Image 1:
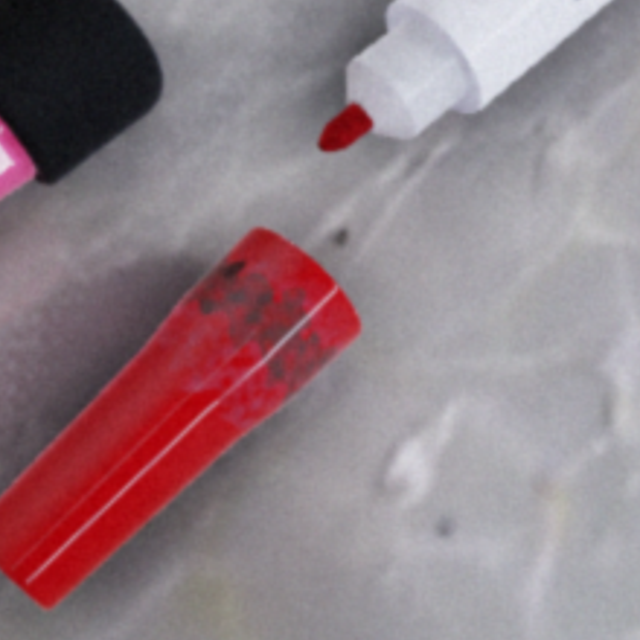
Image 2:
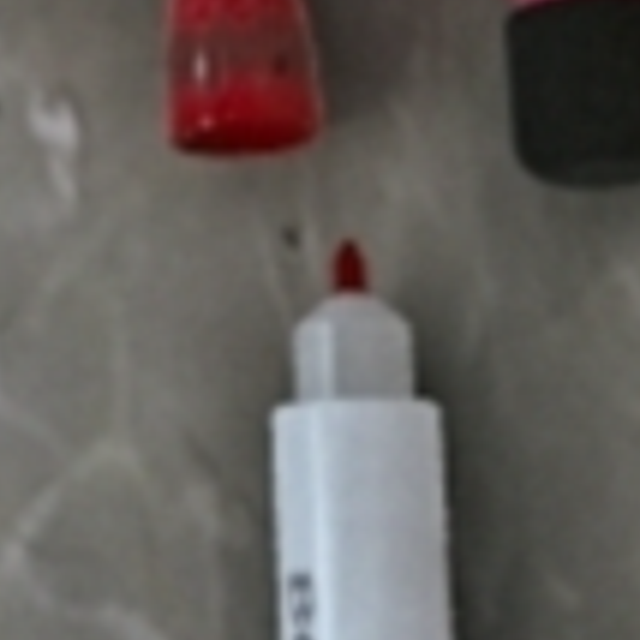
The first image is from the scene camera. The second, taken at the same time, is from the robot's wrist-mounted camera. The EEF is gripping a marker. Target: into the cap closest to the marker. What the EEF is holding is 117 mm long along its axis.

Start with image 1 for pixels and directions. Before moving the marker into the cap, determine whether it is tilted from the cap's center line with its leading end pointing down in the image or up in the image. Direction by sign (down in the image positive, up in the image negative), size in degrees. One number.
-4

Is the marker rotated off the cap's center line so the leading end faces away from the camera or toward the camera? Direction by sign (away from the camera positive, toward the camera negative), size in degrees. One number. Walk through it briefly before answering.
Leading end at [319, 149]
20 mm back along its center line: [467, 31]
If it were straight, that would be at [457, 24]
The difference has a component of 2.9 px toward the camera
At about 4.43 px/mm, that's 2.9 / 4.43 = 0.7 mm
Its tail end leans asin(0.7 / 20) = 2° that way, so its leading end points away from the camera
Answer: 2

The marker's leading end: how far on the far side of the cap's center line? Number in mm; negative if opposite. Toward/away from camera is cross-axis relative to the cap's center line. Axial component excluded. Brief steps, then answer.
Image 1: leading end at [319, 149], cap at [307, 281]
Image 2: leading end at [348, 237], cap at [246, 140]
Let g be the gap along the axis, d the offset away from image 1's camera, and s the offset downward in image 1
s ≈ -8.1 mm
In image 1 it looks 9.5 mm out along the axis: 0.97 g - 0.26 d - 0.01 s = 9.5
In image 2 it looks 9.2 mm out along the axis: 0.97 g + 0.23 d + 0.08 s = 9.2
Solving: g = 9.9 mm, d = 0.9 mm
Answer: 0.9

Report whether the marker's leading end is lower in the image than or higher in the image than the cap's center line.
Higher

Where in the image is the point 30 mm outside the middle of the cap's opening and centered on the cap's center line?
[514, 79]

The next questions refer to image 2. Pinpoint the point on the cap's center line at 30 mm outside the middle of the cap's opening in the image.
[281, 477]

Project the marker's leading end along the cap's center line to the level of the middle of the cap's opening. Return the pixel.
[335, 126]

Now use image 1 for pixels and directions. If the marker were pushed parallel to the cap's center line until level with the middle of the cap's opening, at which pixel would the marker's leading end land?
[242, 220]

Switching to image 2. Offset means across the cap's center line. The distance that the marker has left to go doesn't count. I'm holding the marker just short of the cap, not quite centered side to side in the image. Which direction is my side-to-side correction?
Leftward.

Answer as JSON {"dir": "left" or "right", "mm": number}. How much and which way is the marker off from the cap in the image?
{"dir": "right", "mm": 8.0}
